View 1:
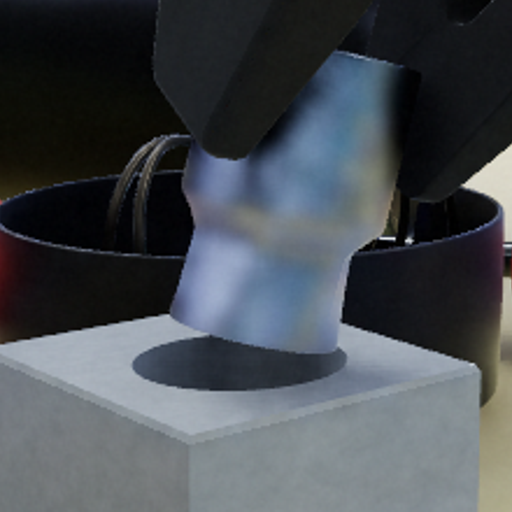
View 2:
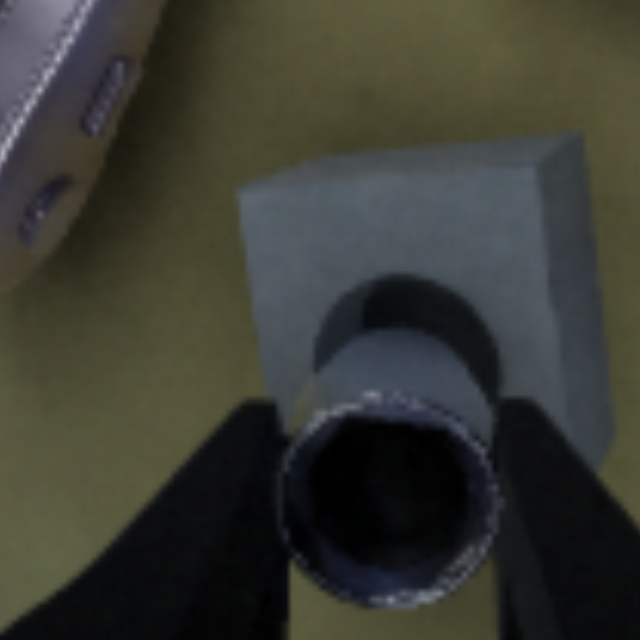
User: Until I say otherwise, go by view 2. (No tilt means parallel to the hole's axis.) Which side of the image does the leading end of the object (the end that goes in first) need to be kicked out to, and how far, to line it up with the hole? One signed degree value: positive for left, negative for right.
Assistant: -15°
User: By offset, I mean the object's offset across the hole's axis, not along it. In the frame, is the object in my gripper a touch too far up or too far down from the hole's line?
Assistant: down
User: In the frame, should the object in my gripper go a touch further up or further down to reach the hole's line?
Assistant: up
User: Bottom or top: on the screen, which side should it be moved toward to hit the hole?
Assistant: top
